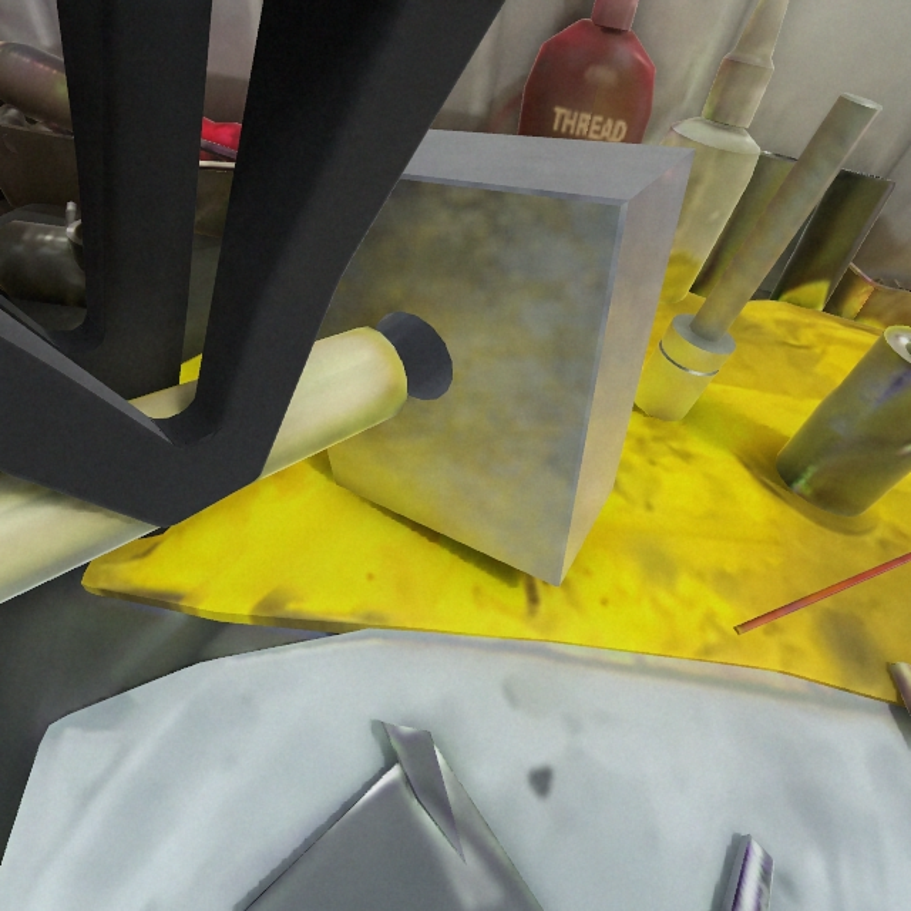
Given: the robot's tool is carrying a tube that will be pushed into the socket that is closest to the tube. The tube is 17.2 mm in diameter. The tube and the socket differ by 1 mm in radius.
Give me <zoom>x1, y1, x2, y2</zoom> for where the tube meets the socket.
<zoom>290, 230, 550, 490</zoom>
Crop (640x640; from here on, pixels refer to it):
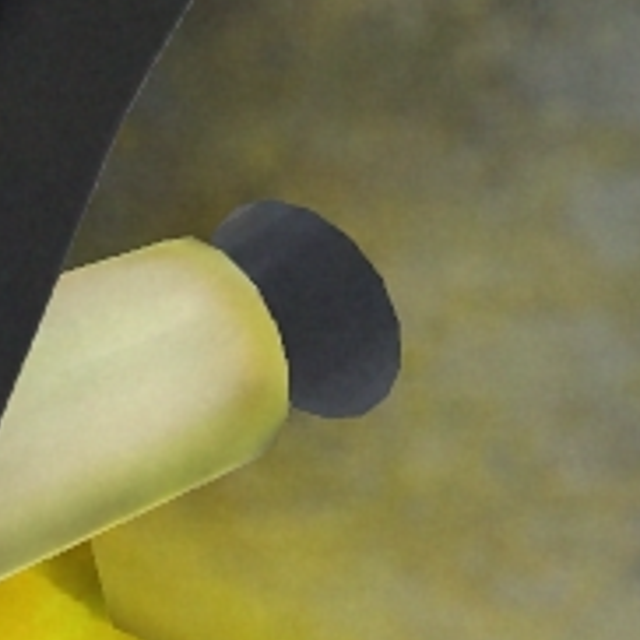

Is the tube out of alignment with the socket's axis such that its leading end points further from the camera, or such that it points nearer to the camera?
nearer

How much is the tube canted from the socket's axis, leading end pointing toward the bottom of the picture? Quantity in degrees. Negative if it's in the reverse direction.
12

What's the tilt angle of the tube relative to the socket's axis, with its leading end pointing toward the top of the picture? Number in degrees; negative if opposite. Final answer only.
-12

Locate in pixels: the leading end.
[218, 349]

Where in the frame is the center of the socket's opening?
[300, 314]

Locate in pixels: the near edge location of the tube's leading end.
[273, 304]

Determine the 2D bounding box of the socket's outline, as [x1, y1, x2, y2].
[207, 198, 400, 419]

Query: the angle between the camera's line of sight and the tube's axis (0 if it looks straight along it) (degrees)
56°

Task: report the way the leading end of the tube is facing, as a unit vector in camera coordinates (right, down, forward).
[0.68, -0.41, 0.61]

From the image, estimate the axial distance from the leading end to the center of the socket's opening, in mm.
9 mm

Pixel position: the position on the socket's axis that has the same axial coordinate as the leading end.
[231, 367]

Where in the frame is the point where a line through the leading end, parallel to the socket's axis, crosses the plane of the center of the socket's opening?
[288, 297]

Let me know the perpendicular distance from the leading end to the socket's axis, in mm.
2 mm
